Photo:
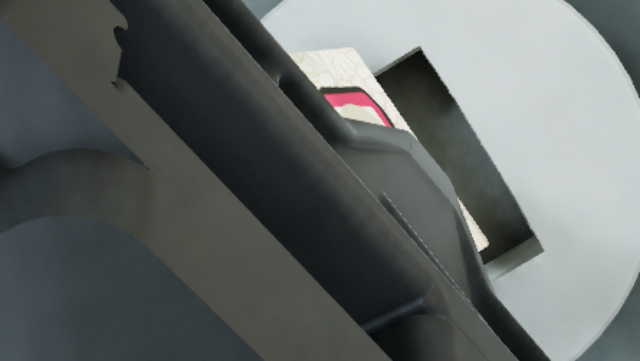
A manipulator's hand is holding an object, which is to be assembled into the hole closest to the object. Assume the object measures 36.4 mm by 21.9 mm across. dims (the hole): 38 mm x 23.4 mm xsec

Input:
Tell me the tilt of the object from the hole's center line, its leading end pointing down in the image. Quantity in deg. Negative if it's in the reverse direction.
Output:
-3.4
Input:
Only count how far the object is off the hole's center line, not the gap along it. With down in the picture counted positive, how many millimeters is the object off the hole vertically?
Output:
-0.7 mm
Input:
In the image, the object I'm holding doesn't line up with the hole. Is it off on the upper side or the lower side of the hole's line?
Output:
upper
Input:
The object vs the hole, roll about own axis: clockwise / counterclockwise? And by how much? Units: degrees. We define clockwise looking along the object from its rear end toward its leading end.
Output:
counterclockwise, 4.6 degrees
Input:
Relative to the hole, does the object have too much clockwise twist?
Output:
No.
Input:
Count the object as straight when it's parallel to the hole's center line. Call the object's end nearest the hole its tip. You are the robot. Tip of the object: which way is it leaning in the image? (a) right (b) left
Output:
a
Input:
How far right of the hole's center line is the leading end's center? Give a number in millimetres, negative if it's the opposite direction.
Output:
-8.1
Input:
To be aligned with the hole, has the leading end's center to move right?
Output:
yes
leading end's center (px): (367, 182)
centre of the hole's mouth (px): (420, 184)
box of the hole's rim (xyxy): [296, 44, 547, 324]
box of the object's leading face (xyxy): [252, 47, 490, 317]
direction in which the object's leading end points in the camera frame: [0.38, -0.07, 0.92]
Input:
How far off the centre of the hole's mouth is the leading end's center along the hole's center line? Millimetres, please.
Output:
Hard to tell when looking along the axis: about 0 to 19 mm. A look from the side would settle it.
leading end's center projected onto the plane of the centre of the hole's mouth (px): (369, 179)
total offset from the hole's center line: 8.1 mm
